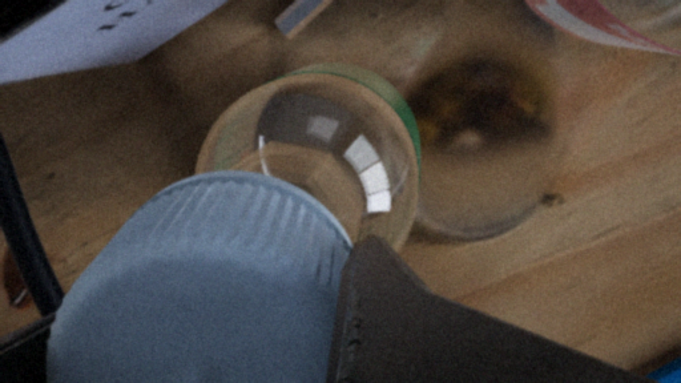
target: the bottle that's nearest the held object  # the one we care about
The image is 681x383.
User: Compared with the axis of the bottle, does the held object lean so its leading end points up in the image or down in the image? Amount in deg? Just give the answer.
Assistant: up, 3°
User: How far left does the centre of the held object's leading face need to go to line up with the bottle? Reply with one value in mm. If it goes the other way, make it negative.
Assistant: 0
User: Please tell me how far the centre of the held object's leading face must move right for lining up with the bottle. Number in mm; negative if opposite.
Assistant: 0
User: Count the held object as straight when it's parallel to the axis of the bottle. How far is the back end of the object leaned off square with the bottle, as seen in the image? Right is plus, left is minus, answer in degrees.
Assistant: 4°
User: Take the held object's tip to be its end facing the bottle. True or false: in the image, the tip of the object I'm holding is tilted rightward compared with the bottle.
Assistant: False
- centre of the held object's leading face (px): (237, 293)
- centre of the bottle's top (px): (264, 250)
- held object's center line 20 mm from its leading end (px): (206, 373)
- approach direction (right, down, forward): [0.10, -0.22, 0.97]
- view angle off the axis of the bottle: 20°
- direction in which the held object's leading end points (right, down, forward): [0.02, -0.28, 0.96]
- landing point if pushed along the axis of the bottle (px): (264, 250)
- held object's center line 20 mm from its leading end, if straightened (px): (191, 362)
